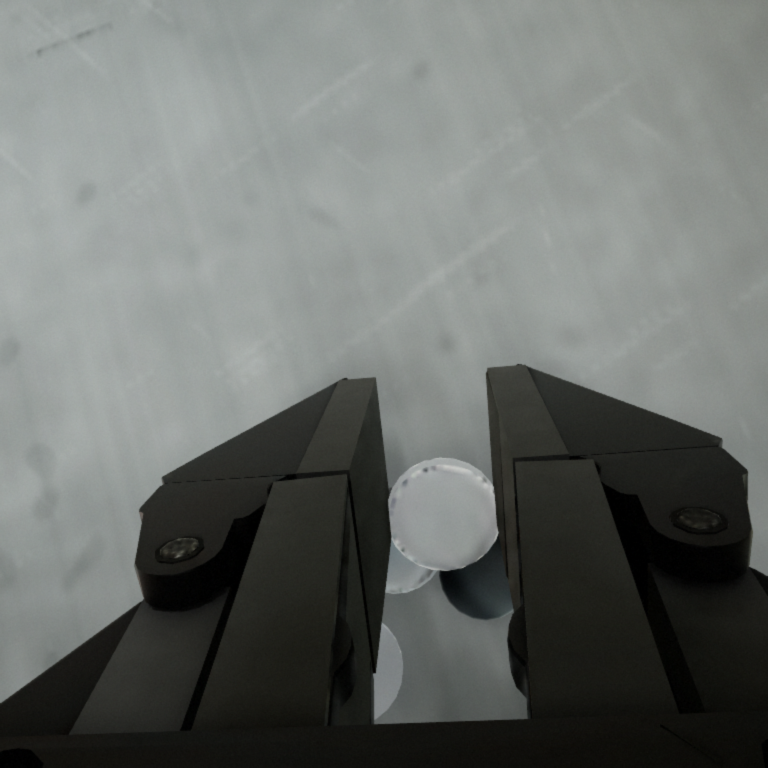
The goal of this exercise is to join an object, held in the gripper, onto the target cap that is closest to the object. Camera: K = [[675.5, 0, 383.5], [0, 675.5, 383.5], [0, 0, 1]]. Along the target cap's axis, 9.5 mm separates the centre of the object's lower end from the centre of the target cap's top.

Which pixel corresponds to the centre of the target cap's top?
(393, 540)
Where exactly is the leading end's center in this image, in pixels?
(443, 512)
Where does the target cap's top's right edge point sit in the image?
(446, 540)
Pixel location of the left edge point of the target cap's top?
(341, 539)
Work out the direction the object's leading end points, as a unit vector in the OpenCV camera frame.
[0.04, -0.17, 0.99]
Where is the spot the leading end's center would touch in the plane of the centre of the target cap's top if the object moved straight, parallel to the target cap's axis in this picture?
(446, 510)
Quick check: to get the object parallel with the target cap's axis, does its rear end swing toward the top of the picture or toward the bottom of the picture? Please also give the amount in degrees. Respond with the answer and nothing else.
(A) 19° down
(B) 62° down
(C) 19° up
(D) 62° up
C
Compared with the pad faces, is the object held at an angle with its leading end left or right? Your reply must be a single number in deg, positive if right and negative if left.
-3
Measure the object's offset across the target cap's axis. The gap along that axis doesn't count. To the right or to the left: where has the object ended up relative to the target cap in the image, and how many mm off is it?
To the right, 9.9 mm
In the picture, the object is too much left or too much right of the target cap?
Too much right
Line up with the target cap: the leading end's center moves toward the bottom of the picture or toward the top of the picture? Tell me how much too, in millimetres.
5.3 mm down
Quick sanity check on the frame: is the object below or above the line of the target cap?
Above
